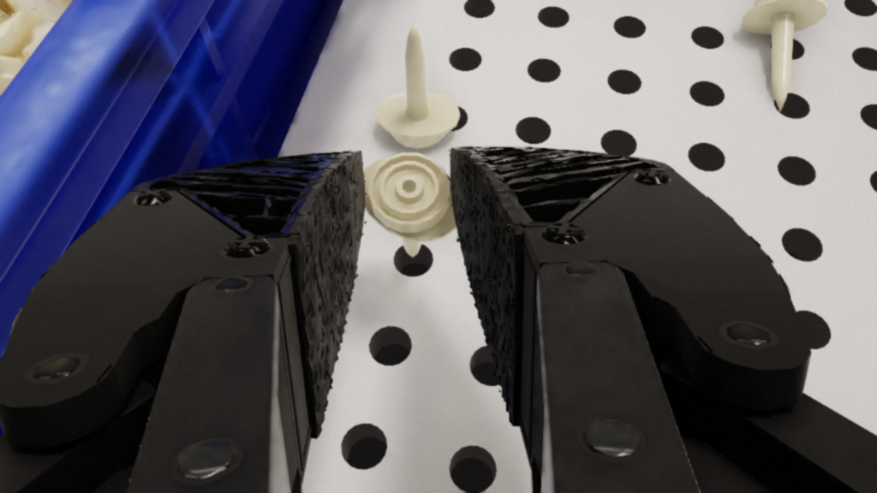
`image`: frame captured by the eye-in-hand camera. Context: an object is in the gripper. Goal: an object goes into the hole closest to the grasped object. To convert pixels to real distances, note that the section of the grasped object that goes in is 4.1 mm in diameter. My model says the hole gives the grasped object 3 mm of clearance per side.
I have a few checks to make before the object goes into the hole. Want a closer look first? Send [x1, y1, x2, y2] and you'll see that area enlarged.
[340, 140, 500, 300]
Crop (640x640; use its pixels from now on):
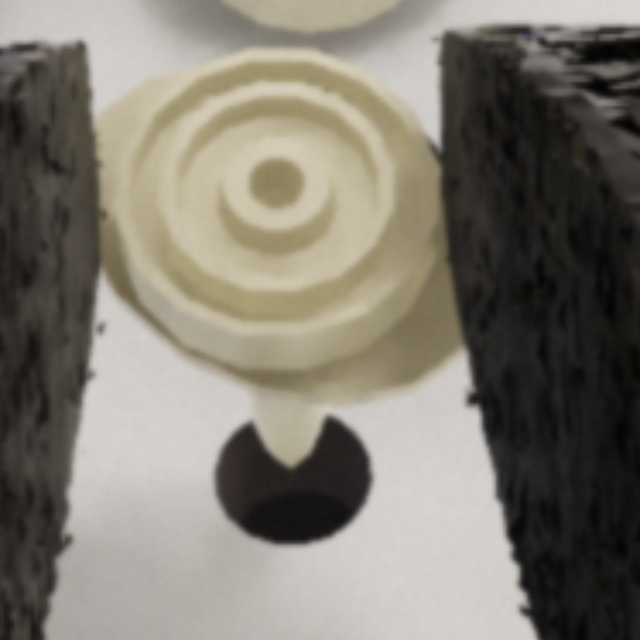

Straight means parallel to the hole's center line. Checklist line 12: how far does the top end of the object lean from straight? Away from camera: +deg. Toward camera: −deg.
-8°

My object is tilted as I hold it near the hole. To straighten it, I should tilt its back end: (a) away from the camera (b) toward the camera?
a
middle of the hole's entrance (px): (293, 475)
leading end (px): (291, 468)
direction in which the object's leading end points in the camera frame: [-0.01, 0.40, 0.92]
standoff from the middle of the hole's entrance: 0.8 mm
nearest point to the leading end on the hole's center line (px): (292, 469)
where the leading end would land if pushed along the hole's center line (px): (292, 474)
